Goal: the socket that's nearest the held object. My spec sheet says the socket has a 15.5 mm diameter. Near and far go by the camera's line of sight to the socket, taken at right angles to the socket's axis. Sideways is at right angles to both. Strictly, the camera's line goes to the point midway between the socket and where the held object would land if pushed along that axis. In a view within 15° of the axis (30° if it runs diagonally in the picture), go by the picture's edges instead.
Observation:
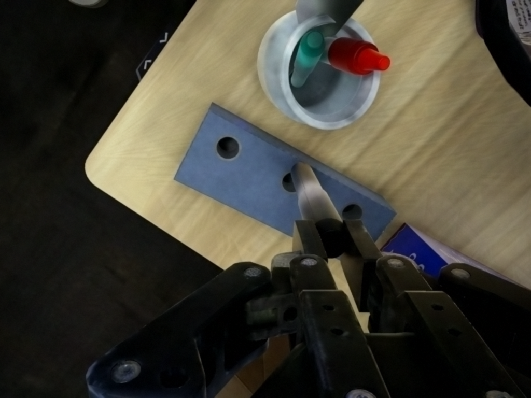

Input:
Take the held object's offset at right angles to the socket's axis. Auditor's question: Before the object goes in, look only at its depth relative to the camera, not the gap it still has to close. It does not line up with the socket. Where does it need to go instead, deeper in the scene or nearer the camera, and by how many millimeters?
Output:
Deeper in the scene, 7.2 mm
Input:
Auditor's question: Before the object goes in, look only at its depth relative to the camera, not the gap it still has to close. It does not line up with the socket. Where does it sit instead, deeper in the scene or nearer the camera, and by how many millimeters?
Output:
Nearer the camera, 7.2 mm
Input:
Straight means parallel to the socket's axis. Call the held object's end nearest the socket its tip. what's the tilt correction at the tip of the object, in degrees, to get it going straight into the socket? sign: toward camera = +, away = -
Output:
+5°
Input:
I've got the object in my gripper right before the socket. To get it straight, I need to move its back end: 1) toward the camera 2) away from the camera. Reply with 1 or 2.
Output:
2
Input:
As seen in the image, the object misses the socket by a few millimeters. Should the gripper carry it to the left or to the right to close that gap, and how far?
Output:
To the left, 8.1 mm
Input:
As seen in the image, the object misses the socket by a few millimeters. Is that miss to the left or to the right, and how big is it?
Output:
To the right, 8.1 mm
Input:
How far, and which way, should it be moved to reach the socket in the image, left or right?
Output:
8.1 mm left
